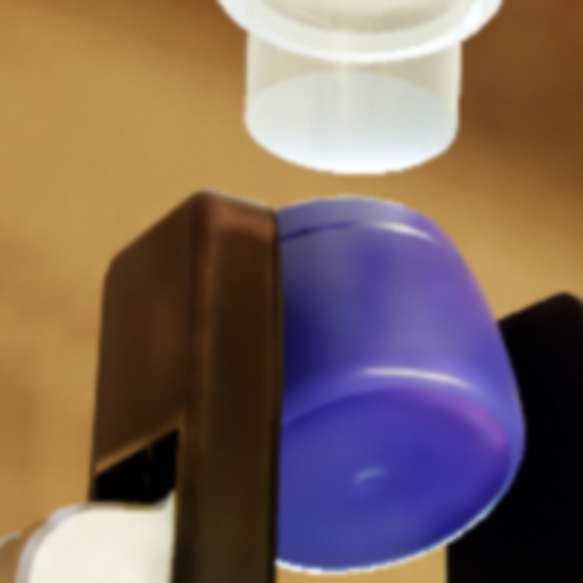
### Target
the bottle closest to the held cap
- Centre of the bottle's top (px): (349, 126)
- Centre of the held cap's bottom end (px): (319, 304)
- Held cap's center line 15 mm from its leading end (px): (354, 421)
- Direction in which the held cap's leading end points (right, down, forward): [-0.16, -0.58, 0.80]
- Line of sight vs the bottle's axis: 61.4°
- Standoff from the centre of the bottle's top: 21 mm
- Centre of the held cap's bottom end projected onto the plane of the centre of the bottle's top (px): (329, 125)
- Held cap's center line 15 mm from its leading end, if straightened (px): (311, 452)
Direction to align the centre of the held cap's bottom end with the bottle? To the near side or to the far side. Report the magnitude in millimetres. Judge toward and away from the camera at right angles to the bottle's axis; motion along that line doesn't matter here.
0 mm
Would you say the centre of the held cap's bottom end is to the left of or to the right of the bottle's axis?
Left
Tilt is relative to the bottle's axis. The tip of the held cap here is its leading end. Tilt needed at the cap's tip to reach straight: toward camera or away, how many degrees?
Toward, 22.4°
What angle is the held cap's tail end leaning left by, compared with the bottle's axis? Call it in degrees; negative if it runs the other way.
-14.6
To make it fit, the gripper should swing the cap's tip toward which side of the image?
Right
